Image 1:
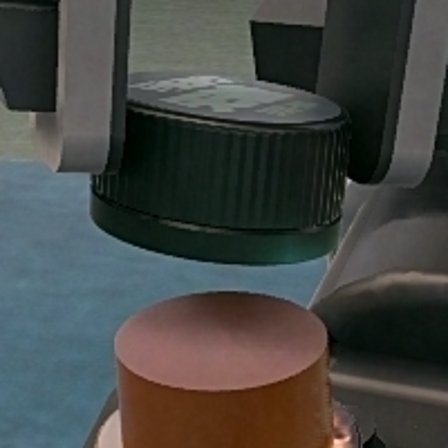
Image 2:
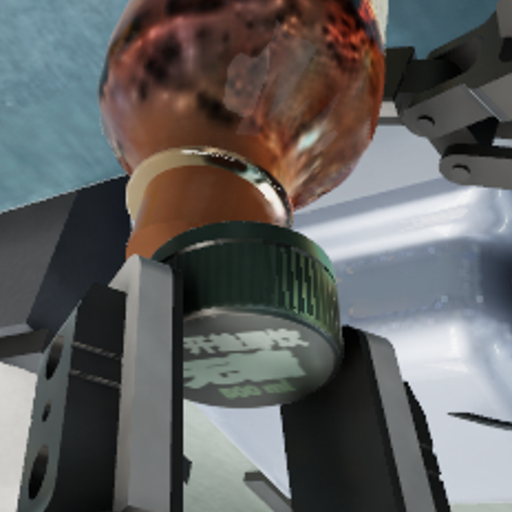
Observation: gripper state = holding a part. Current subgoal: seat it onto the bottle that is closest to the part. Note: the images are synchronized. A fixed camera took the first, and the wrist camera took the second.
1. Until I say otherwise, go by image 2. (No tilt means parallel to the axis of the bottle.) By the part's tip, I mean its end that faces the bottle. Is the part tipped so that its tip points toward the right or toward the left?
Its tip points toward the left.

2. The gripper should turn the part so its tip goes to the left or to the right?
So the tip goes to the right.

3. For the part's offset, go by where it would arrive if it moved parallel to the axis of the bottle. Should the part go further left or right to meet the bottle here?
left

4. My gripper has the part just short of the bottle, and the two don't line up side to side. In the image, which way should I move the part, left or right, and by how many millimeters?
Left, 8.1 mm

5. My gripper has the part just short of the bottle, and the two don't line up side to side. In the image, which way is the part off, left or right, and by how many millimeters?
Right, 8.1 mm

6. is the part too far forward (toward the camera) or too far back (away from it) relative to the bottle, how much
too far forward, 10.8 mm
